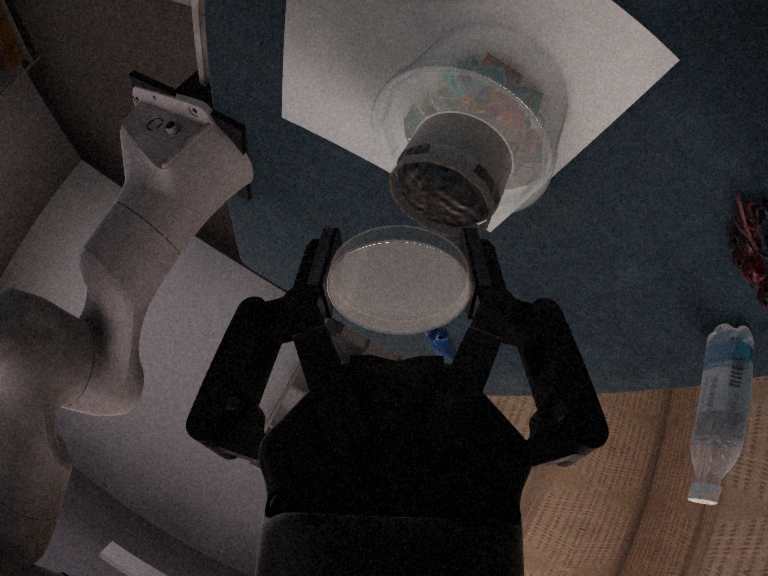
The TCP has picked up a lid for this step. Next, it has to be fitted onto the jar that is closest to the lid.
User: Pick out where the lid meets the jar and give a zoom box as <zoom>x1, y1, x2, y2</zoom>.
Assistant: <zoom>290, 90, 540, 340</zoom>
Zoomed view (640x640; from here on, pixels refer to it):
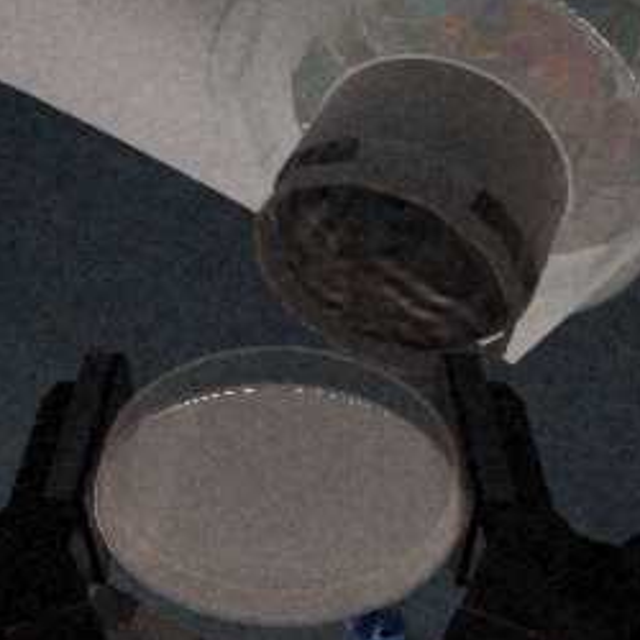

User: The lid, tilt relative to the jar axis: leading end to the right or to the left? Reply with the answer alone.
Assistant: Left

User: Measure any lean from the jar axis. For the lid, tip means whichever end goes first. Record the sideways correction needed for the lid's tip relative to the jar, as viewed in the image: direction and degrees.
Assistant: Right, 19°

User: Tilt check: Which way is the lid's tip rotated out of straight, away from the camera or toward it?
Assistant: The tip is rotated 22° away from the camera.

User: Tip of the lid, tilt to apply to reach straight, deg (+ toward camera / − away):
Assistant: 22°

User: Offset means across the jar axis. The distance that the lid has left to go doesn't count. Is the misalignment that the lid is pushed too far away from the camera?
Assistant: Yes

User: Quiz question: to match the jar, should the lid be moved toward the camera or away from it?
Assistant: Toward it

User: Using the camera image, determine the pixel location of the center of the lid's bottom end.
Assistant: (280, 486)

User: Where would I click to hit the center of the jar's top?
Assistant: (379, 286)

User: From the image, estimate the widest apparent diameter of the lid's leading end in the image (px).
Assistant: 358

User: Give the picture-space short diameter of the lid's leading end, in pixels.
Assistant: 246

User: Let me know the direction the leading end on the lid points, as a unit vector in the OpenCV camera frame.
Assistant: [0.05, -0.75, 0.66]

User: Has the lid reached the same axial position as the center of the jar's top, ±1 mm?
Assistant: No

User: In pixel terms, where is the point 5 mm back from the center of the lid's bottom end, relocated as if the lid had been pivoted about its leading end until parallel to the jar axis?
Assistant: (266, 512)

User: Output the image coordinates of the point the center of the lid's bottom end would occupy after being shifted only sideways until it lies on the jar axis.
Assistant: (278, 480)

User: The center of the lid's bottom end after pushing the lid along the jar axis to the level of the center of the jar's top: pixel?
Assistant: (380, 293)
